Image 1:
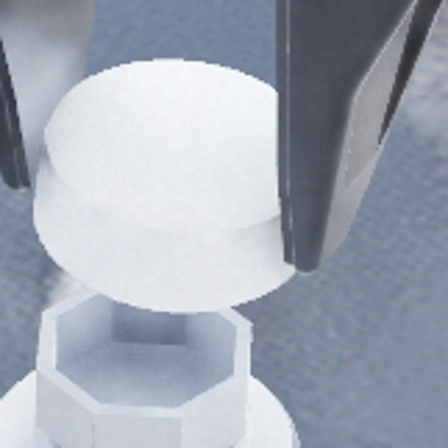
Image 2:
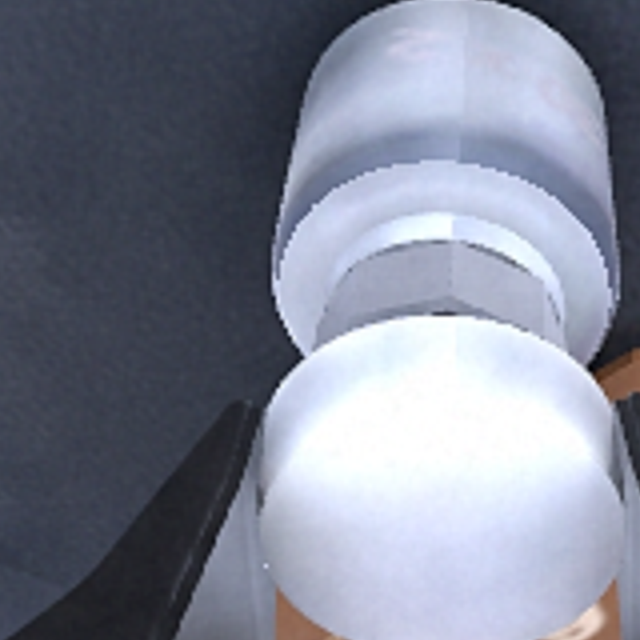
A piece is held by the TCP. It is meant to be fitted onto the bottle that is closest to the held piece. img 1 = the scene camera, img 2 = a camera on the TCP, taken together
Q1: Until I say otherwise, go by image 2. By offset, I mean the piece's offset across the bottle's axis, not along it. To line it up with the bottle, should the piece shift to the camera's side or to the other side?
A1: the other side
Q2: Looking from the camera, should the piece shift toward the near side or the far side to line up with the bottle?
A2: Far side
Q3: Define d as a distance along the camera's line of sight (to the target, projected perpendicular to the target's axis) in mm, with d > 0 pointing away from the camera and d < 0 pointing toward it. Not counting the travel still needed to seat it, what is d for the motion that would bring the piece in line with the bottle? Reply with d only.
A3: 5
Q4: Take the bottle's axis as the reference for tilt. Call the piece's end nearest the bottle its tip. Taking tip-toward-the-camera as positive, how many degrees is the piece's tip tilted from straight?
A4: -2 degrees
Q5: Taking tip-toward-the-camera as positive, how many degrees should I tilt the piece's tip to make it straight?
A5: 2 degrees
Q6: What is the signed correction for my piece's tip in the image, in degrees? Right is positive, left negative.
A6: 3°
